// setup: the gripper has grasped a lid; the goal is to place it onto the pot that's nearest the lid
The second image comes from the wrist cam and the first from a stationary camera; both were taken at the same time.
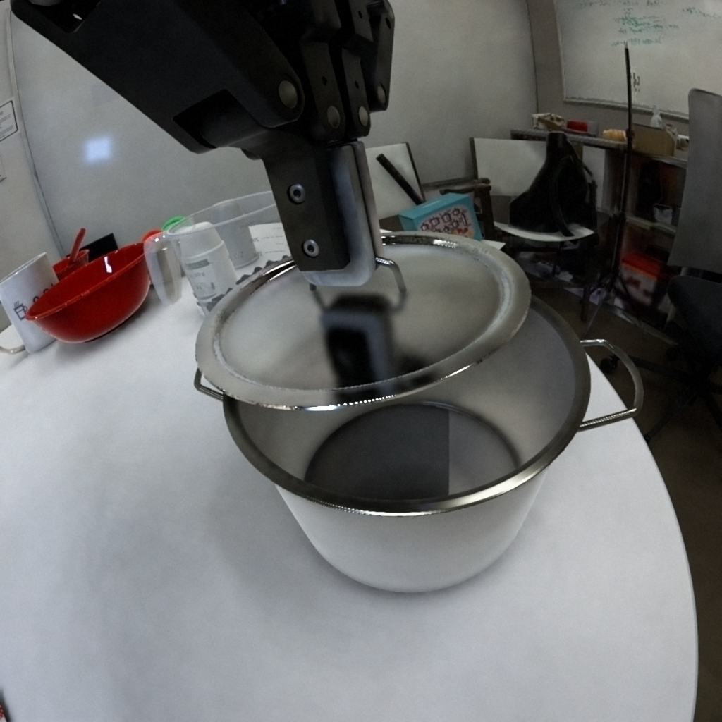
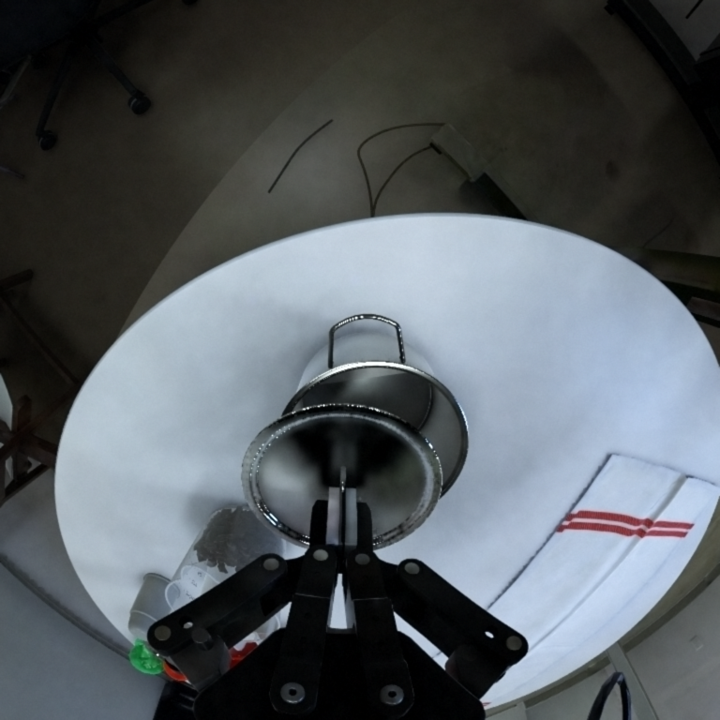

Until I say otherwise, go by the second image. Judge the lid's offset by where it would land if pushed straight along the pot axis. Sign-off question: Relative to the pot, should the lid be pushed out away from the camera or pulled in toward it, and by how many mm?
In toward the camera, 17 mm
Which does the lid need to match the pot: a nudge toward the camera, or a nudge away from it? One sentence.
It needs a nudge toward the camera.
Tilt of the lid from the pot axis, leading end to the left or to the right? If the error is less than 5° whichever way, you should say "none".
none
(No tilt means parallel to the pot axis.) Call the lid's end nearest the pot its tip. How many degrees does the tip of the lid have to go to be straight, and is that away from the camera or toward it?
3°, away from the camera
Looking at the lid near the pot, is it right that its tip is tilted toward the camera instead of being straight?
Yes
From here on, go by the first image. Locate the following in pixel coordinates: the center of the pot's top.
(402, 342)
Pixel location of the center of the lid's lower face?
(356, 295)
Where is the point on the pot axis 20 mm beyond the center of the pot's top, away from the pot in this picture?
(396, 271)
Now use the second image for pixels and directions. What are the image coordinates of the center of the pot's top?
(372, 454)
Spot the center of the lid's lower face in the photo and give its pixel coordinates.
(341, 488)
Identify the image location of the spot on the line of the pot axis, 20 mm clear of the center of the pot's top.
(374, 479)
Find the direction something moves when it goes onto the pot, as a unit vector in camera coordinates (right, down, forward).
[-0.02, -0.31, 0.95]
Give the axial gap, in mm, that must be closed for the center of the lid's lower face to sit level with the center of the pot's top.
5 mm
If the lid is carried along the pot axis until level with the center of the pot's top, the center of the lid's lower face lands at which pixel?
(341, 482)
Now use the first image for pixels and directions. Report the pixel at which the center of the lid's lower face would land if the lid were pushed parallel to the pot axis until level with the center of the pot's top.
(359, 309)
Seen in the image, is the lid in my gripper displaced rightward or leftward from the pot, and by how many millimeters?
Leftward, 11 mm
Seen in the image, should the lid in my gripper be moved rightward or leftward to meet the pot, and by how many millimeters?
Rightward, 11 mm
